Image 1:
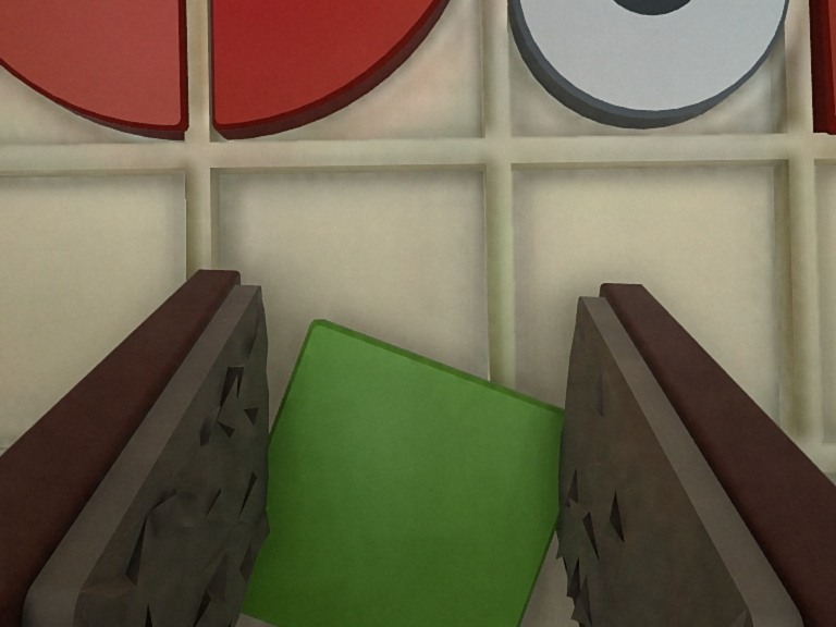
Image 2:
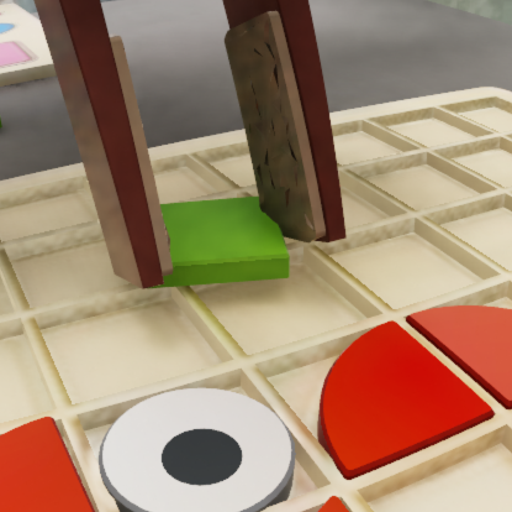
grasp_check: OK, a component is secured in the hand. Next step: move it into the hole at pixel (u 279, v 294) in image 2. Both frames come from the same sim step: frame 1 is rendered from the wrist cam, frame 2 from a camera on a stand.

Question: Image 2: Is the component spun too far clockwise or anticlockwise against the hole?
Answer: clockwise

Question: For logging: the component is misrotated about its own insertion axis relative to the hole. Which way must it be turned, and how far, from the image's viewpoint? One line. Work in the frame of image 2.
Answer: counterclockwise 21 degrees

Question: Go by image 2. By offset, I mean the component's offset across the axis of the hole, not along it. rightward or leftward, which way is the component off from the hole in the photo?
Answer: leftward

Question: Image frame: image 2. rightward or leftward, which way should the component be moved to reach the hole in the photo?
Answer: rightward

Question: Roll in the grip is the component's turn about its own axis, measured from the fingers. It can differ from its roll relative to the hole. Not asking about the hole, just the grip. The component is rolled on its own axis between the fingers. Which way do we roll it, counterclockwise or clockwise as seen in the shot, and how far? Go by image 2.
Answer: Counterclockwise, 19°

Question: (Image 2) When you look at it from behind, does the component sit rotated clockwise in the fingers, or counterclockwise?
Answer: clockwise

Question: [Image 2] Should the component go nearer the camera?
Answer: Yes
